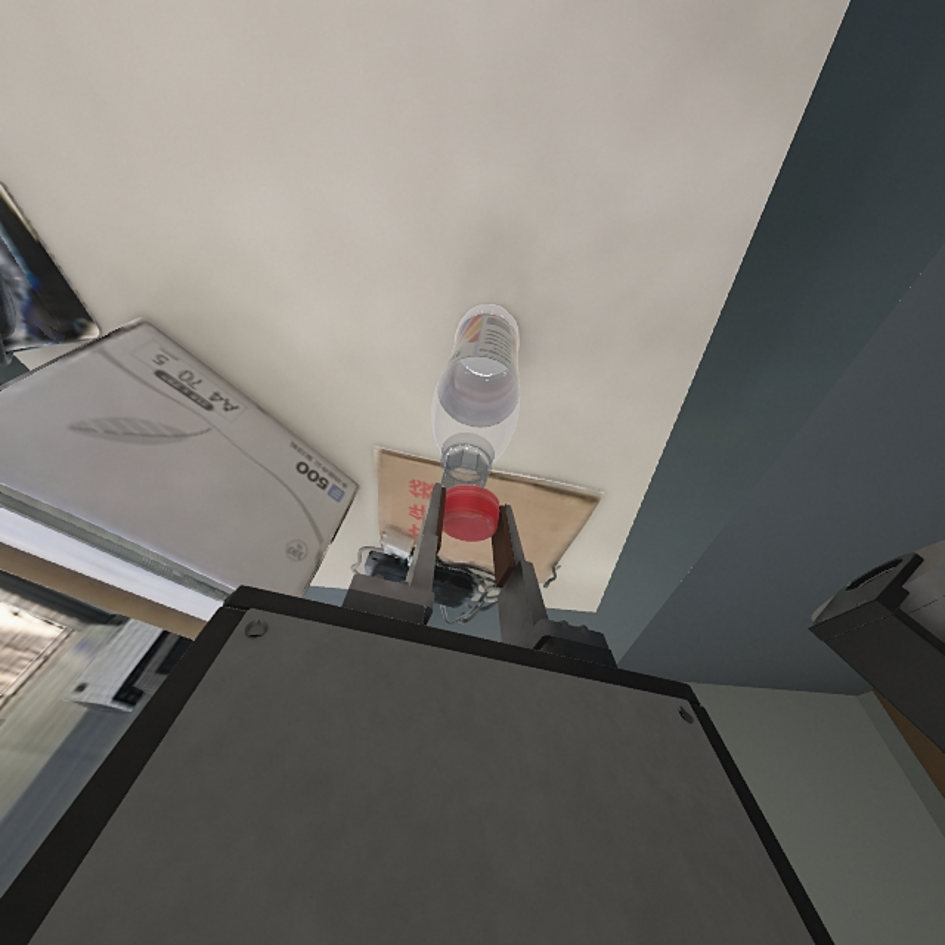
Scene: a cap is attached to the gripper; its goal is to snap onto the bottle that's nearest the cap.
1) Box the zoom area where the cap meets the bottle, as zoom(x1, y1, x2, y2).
zoom(410, 400, 560, 550)
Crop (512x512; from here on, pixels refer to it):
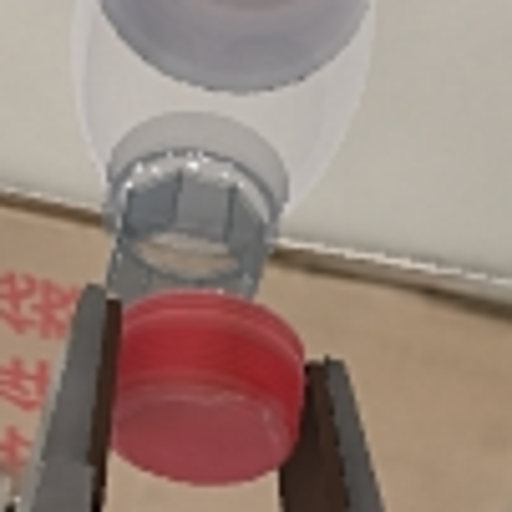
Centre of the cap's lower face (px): (208, 346)
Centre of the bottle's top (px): (181, 283)
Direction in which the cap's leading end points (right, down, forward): [0.12, -0.77, 0.63]
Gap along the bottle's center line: 11.2 mm
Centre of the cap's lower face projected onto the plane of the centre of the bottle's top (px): (214, 297)
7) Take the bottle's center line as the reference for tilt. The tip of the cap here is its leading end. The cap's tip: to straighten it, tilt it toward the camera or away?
Away, by 7°.
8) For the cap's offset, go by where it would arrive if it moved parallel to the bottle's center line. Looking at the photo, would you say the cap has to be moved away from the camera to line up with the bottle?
No
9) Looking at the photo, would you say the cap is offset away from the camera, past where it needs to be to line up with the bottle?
Yes
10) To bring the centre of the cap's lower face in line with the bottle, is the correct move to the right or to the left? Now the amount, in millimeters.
Left, 6.0 mm
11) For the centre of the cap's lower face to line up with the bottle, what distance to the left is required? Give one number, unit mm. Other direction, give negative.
6.0
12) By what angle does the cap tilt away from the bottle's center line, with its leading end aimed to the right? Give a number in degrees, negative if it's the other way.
1
